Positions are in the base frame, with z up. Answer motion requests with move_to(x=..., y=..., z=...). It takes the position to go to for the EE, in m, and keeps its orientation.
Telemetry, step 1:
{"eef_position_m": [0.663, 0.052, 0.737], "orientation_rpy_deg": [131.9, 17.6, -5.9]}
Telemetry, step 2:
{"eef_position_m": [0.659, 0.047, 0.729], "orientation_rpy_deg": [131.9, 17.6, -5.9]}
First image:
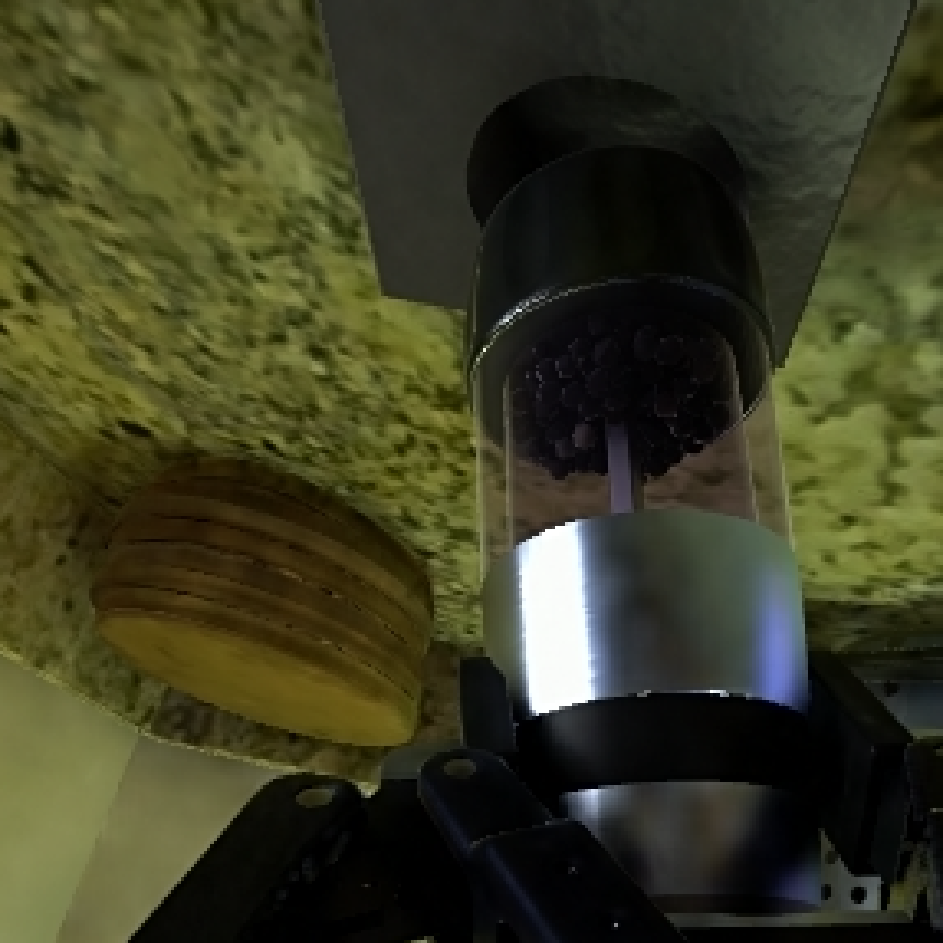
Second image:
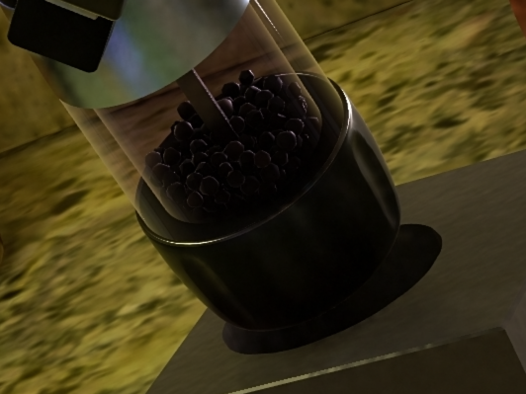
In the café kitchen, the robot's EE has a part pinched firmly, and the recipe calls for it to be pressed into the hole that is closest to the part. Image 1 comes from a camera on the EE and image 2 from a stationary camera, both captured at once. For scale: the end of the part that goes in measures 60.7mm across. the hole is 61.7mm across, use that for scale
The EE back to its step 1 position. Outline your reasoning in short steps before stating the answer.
Now at [0.659, 0.047, 0.729]
Move by [0.004, 0.005, 0.008]
x: 0.659 + 0.004 = 0.663
y: 0.047 + 0.005 = 0.052
z: 0.729 + 0.008 = 0.737
Final answer: move_to(x=0.663, y=0.052, z=0.737)
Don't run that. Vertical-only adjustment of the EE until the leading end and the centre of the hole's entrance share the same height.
move_to(x=0.659, y=0.047, z=0.717)
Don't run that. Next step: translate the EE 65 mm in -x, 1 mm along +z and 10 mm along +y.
move_to(x=0.594, y=0.057, z=0.730)
